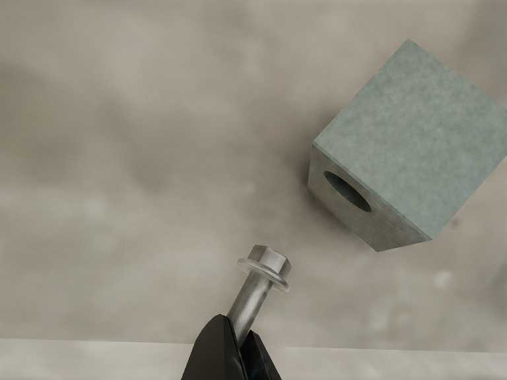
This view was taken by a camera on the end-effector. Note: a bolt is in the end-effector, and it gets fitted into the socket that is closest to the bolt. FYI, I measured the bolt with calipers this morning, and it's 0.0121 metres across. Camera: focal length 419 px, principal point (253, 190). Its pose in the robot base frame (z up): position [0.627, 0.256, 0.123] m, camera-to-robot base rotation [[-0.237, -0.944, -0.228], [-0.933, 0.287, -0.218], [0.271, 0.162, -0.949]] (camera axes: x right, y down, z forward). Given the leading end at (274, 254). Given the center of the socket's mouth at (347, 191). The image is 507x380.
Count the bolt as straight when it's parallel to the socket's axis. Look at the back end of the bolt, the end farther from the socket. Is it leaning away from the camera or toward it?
Toward it

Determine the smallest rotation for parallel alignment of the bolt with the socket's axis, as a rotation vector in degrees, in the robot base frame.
[-16, -10, -6]

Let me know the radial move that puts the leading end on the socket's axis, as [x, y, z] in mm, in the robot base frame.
[-3.3, -2.0, -2.1]

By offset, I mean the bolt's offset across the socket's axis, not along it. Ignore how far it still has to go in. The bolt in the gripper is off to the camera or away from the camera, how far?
To the camera, 3.6 mm.

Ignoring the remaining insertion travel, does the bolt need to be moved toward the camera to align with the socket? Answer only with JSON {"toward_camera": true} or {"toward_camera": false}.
{"toward_camera": false}

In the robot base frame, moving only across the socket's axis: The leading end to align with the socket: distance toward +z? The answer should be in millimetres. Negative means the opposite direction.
-2.1

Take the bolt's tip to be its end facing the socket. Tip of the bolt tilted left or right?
Left

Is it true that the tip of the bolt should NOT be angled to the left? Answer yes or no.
yes
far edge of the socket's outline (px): (342, 195)
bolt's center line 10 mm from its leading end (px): (250, 297)
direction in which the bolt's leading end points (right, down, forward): [0.48, -0.81, 0.34]
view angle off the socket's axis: 78°
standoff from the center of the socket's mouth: 20.9 mm
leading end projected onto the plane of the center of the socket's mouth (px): (340, 181)
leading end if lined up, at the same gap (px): (283, 262)
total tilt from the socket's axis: 20°
